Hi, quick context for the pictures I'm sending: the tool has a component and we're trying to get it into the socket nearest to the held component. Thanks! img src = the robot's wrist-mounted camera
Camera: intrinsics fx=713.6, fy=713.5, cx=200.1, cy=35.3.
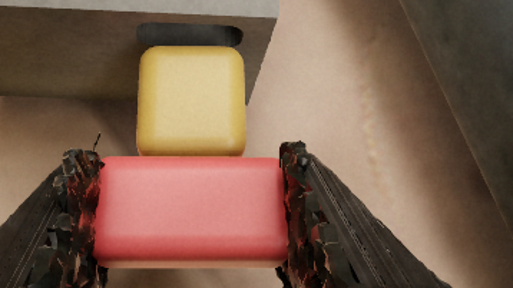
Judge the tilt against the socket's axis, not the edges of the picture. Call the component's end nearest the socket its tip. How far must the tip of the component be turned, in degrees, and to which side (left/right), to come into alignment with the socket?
2 degrees, right

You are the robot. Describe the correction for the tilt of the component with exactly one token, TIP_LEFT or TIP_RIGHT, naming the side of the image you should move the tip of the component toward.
TIP_RIGHT

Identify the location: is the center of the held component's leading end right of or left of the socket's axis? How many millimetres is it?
0 mm

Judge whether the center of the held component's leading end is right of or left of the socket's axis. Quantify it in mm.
0 mm

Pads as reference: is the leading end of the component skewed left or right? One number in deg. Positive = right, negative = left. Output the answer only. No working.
0

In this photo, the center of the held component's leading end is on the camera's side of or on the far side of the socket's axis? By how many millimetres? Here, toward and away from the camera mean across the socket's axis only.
far side, 2 mm

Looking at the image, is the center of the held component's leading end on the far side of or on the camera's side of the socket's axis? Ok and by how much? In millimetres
far side, 2 mm

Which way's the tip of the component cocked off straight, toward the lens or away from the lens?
Away

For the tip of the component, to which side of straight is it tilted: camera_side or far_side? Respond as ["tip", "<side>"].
["tip", "far_side"]

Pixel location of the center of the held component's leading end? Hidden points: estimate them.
(191, 51)

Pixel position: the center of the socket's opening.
(189, 35)

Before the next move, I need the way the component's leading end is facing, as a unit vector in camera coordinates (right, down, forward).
[-0.01, -0.88, 0.47]

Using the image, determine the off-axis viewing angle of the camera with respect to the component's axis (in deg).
63°

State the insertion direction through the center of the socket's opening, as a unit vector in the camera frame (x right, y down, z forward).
[0.02, -0.91, 0.41]

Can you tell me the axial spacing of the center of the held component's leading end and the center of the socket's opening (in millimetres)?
2 mm

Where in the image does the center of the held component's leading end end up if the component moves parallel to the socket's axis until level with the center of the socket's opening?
(192, 40)
